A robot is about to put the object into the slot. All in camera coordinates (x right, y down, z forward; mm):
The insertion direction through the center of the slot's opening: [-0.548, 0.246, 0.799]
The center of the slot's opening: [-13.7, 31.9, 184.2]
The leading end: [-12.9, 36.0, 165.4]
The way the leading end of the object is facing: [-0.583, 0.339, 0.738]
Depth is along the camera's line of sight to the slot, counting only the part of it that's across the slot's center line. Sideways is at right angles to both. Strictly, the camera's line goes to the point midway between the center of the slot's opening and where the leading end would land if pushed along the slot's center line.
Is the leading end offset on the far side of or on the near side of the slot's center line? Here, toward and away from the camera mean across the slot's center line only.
Near side

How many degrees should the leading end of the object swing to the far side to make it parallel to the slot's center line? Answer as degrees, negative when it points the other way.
+4

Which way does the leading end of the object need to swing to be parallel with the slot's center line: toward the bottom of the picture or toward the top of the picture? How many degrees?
5° up

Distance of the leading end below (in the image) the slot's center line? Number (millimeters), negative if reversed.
+7.4
